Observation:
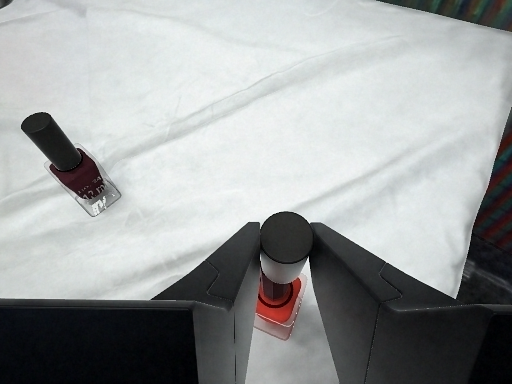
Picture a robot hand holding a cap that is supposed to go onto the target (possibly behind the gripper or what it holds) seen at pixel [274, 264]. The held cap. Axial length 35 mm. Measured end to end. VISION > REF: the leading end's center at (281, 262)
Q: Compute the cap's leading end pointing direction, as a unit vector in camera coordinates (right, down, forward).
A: [0.03, 0.43, 0.90]
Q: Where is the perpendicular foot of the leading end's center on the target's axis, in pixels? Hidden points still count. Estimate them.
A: (274, 263)
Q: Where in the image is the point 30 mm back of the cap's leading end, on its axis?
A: (285, 240)
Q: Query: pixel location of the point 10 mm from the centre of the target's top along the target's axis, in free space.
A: (274, 255)
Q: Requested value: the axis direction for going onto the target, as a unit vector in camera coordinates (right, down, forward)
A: [0.05, 0.56, 0.83]
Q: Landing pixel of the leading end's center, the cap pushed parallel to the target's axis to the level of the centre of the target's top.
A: (281, 263)
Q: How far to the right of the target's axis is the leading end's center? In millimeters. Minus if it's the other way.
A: 2.9
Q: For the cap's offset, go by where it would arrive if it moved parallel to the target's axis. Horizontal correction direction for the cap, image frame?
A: left
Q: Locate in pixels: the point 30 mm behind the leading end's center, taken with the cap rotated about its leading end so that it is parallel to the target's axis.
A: (284, 227)
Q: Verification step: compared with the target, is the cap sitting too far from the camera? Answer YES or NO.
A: YES
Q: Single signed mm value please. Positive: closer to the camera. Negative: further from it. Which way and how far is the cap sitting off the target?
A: -0.7
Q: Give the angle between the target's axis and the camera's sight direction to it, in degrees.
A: 21°
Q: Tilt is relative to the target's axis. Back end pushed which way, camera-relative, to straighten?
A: Away from the camera.
